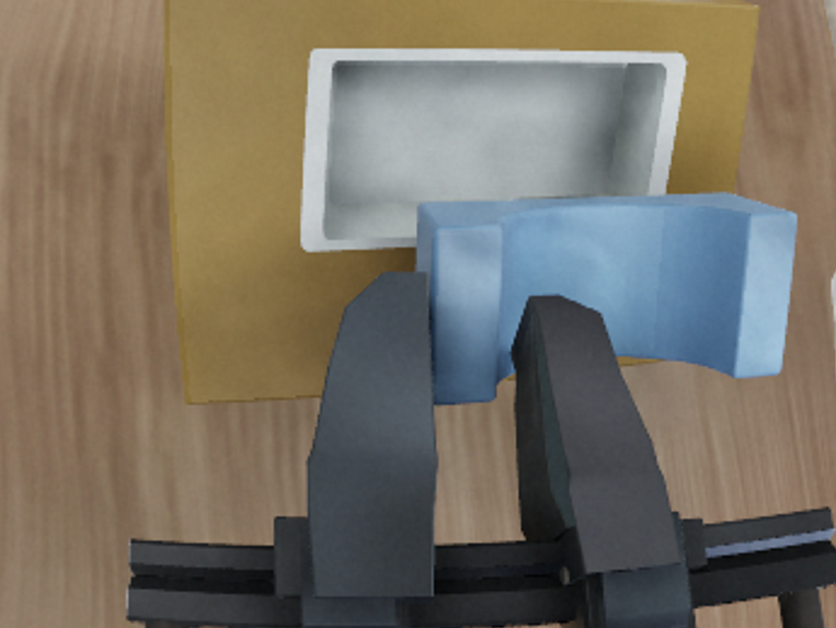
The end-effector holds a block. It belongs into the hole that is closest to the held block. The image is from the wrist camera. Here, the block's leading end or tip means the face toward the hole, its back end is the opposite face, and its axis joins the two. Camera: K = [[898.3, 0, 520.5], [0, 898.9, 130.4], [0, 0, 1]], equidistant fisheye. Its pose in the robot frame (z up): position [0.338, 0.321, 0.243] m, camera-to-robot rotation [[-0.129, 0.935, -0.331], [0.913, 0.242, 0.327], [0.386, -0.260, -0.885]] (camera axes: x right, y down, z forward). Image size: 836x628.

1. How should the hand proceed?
Swing the block's back end 6° to the right and 12° toward the bottom of the picture, pivoting on its leading end. Move the block 11.0 mm to the left and 22.0 mm toward the top of the picture. Then guide it straight in.
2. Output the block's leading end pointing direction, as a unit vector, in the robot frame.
[-0.38, 0.11, -0.92]
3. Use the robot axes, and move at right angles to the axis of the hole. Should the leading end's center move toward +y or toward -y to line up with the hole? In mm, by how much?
17.6 mm -y
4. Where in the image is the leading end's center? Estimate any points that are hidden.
[576, 271]
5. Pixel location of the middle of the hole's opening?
[500, 149]
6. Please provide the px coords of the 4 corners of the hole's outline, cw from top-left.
[326, 60], [667, 63], [647, 223], [323, 240]
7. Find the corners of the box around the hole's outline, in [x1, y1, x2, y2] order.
[323, 60, 667, 240]
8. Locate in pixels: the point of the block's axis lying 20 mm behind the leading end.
[606, 298]
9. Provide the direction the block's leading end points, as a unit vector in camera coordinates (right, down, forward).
[-0.21, -0.09, 0.97]
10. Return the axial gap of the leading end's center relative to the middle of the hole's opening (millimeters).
12.5
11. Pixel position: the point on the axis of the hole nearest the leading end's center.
[521, 170]
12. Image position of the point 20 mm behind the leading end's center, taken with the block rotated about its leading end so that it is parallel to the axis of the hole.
[619, 318]
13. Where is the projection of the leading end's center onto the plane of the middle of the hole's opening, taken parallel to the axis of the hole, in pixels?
[553, 246]
